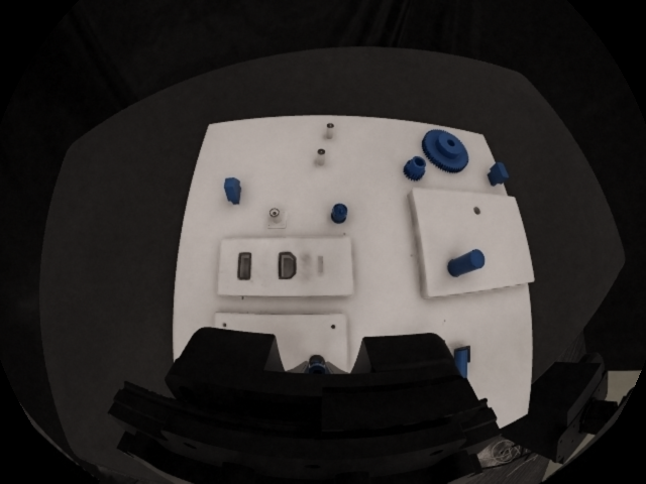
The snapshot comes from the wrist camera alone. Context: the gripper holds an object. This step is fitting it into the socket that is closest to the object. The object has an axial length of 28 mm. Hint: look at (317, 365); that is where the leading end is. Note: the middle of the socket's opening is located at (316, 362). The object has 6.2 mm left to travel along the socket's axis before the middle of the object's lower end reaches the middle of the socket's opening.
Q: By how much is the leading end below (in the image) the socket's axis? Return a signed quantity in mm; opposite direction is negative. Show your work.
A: Leading end at (317, 365), socket at (316, 362)
Gap along the axis ≈ 6.2 mm
Pushed straight in, it lands at (317, 364)
Its miss has a component of 2.0 px down in the image
Scale that way ≈ 1.18 px/mm
Offset = 2.0 / 1.18 = 1.7 mm
Answer: +1.7
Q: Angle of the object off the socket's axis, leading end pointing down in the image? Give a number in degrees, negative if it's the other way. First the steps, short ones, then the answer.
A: Leading end at (317, 365)
20 mm back along its center line: (316, 371)
If it were straight, that would be at (317, 371)
The difference has a component of 0.5 px up in the image
At about 1.35 px/mm, that's 0.5 / 1.35 = 0.4 mm
Its tail end leans asin(0.4 / 20) = 1° that way, so its leading end points down in the image
Answer: +1
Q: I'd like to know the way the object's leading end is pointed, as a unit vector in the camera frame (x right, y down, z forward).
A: [-0.01, 0.32, 0.95]
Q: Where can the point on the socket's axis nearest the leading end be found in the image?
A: (316, 363)
